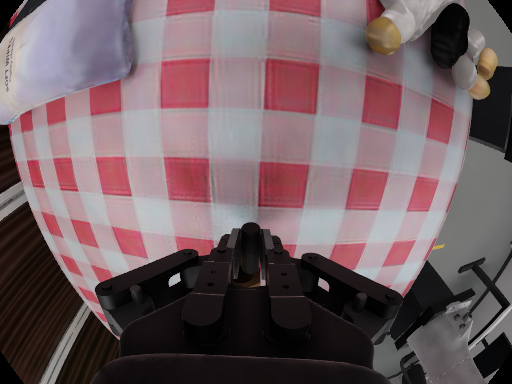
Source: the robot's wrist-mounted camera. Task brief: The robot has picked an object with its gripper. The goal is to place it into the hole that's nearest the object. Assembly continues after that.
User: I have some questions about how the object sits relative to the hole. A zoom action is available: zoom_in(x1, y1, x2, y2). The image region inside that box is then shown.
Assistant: zoom_in(200, 210, 300, 310)
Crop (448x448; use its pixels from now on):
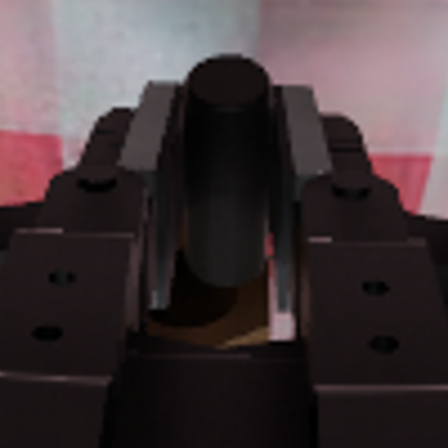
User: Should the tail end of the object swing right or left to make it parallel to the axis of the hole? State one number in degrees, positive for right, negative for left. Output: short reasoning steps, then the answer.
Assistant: Leading end at (226, 255)
30 mm back along its center line: (227, 138)
If it were straight, that would be at (226, 127)
The difference has a component of 0.1 px right
At about 6.11 px/mm, that's 0.1 / 6.11 = 0.0 mm
Its tail end leans asin(0.0 / 30) = 0° that way
=> 0
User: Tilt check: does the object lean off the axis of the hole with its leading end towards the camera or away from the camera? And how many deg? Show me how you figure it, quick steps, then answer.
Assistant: If it were straight, the object would be seen about 45° from end-on
It's seen about 40° from end-on
Its tail end leans 45 - 40 = 5° towards the camera, so its leading end points away from the camera
=> 5 degrees away
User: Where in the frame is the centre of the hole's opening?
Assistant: (185, 287)
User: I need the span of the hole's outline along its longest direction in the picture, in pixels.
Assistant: 111
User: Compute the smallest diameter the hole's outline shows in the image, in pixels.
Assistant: 79
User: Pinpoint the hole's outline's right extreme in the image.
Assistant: (241, 286)
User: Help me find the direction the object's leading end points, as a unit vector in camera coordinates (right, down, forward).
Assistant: [-0.02, 0.87, 0.50]
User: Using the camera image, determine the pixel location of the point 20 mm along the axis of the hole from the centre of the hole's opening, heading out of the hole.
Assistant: (182, 208)
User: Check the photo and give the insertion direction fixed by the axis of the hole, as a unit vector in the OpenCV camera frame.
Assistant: [-0.02, 0.91, 0.41]
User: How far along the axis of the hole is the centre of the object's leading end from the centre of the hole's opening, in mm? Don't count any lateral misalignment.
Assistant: 5.4 mm
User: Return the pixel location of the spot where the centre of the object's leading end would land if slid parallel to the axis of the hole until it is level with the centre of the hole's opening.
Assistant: (226, 275)
